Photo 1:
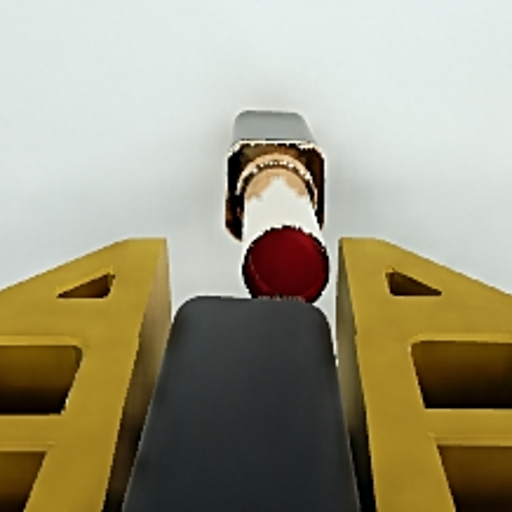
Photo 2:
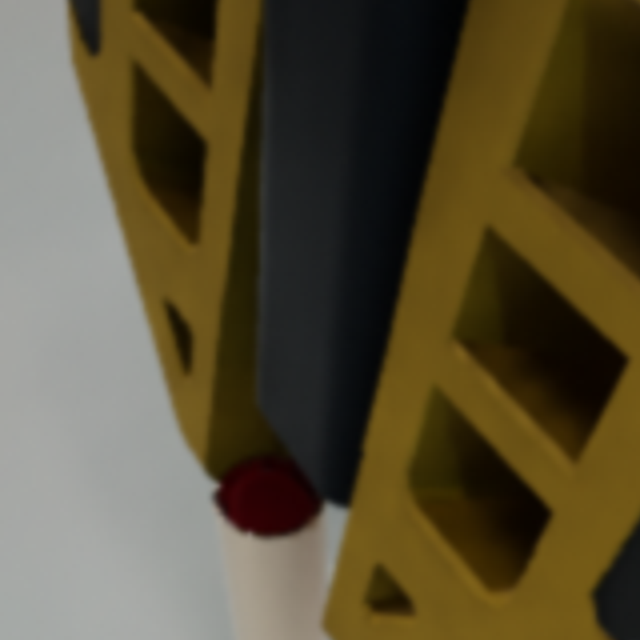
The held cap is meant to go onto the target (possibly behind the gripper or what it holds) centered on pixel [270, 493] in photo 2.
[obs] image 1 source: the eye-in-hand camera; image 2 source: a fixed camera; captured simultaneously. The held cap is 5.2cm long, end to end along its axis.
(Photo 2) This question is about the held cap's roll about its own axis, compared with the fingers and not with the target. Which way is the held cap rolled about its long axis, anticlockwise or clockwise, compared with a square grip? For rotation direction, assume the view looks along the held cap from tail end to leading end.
Clockwise
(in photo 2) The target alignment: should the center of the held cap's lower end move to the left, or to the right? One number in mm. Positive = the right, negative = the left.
-8.3
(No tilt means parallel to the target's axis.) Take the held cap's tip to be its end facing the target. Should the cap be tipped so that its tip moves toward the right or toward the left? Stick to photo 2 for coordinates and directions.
Its tip should move toward the right.
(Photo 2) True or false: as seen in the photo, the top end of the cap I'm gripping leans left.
False
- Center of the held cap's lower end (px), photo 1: (248, 378)
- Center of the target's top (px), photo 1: (286, 269)
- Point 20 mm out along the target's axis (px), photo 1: (296, 342)
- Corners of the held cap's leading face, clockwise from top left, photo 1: (173, 293), (332, 302), (324, 463), (164, 454)
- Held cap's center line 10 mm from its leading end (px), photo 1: (245, 440)
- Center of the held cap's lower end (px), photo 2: (374, 421)
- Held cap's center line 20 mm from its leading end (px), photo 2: (406, 209)
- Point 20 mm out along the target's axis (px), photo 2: (255, 313)
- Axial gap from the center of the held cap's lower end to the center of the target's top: 8.6 mm
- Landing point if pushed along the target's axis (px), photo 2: (371, 487)
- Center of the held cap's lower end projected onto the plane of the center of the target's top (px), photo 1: (249, 343)
